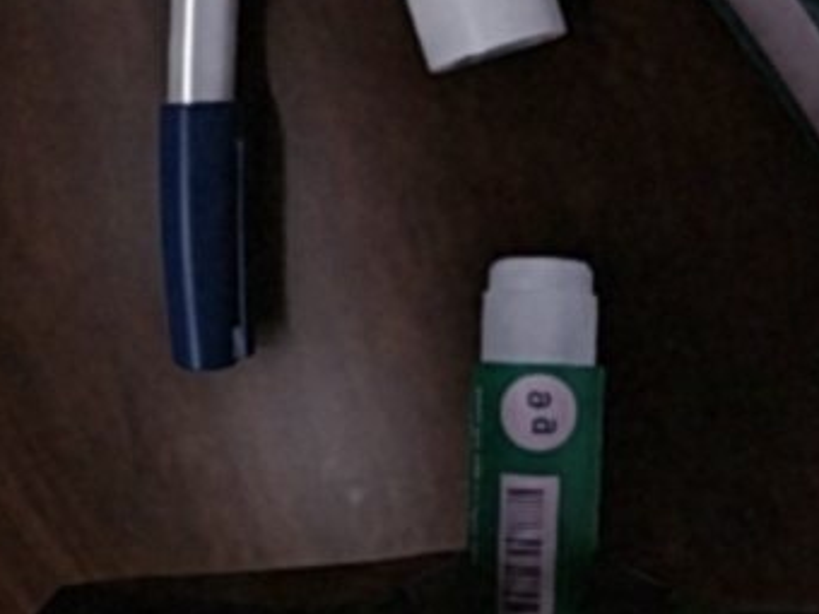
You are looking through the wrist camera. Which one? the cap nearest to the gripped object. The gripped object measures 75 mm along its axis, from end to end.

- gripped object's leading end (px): (541, 264)
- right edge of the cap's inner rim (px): (557, 35)
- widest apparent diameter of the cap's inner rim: 121 px
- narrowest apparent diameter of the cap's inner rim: 7 px
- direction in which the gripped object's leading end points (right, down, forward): [0.04, -1.00, -0.03]
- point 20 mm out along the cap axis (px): (540, 186)
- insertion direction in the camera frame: [-0.29, -0.88, -0.37]
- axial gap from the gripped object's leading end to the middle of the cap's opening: 31.0 mm
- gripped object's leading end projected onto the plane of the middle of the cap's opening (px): (476, 59)

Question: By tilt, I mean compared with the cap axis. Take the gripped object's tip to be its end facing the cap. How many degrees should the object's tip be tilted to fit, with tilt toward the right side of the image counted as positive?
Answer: -18.3°

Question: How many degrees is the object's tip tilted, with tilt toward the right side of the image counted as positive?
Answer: 18.3°

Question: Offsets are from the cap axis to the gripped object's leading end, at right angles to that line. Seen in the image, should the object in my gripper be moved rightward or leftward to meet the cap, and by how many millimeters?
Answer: Rightward, 3.1 mm

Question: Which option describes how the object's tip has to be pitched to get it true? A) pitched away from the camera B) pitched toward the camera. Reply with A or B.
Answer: B

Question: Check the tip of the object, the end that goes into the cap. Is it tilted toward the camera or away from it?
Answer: Away from it

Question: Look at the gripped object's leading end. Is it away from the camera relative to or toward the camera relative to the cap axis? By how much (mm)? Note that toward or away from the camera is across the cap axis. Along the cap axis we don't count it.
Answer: Hard to tell from this view: probably between 19.0 mm toward and 6.0 mm away. A closer look or another angle would help.
